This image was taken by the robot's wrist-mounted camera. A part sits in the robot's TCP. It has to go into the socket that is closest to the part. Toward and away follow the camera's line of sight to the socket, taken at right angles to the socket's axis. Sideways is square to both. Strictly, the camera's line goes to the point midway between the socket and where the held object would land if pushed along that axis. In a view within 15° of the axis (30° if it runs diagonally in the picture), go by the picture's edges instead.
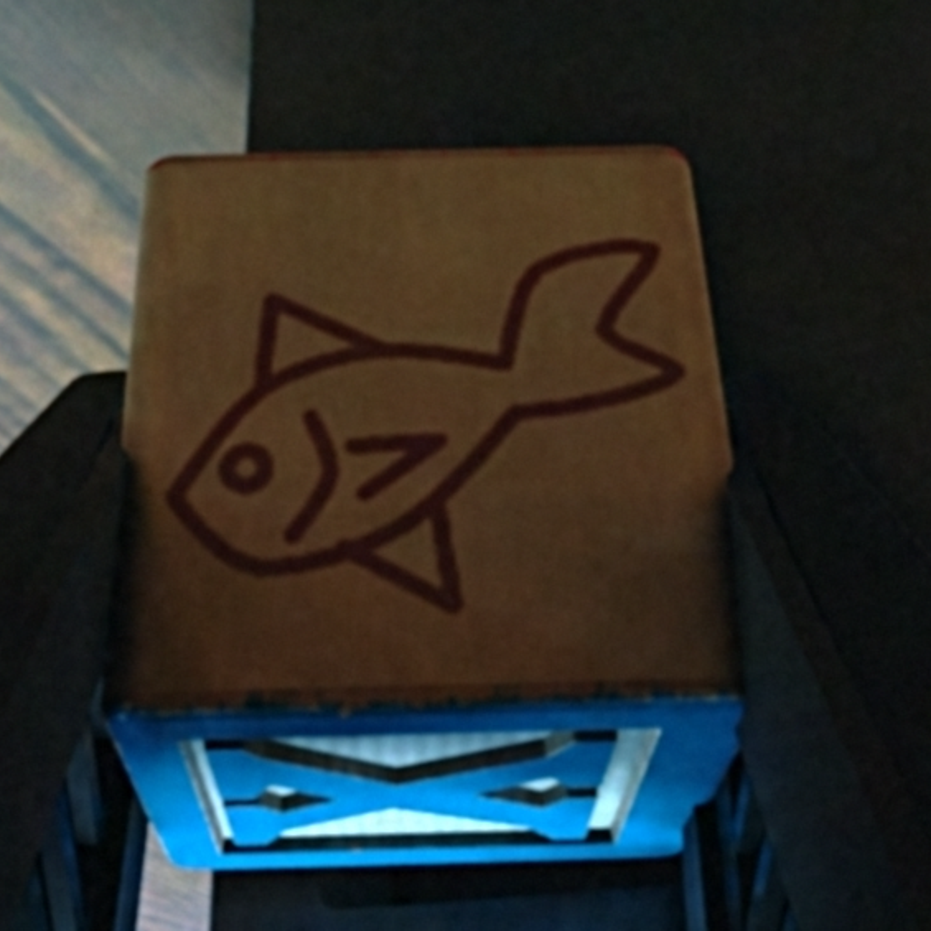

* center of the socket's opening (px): (559, 625)
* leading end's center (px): (420, 610)
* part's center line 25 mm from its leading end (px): (424, 437)
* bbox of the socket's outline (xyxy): [320, 372, 852, 911]
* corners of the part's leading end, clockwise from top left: (195, 397), (632, 387), (685, 859), (169, 873)
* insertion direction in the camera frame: [0.23, 0.58, 0.78]
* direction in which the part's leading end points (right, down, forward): [0.00, 0.60, 0.80]
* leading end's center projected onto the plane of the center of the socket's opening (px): (436, 633)
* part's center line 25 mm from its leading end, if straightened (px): (309, 443)
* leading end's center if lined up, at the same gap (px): (547, 601)

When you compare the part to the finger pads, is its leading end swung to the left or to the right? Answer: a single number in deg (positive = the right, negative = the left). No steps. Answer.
0

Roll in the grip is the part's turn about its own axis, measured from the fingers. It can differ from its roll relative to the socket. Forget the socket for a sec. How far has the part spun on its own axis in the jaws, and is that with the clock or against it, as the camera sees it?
2 degrees against the clock

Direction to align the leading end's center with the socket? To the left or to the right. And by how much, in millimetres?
right, 7 mm

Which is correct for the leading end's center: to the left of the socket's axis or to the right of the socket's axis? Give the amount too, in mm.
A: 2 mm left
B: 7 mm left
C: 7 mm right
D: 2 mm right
B

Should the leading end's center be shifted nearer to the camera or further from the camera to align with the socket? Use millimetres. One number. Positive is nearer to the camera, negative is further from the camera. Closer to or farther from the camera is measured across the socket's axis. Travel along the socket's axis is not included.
+4

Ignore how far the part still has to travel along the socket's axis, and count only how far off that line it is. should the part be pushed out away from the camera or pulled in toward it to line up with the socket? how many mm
pulled in toward the camera, 4 mm

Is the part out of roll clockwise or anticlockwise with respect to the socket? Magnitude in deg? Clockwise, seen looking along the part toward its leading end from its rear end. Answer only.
0°
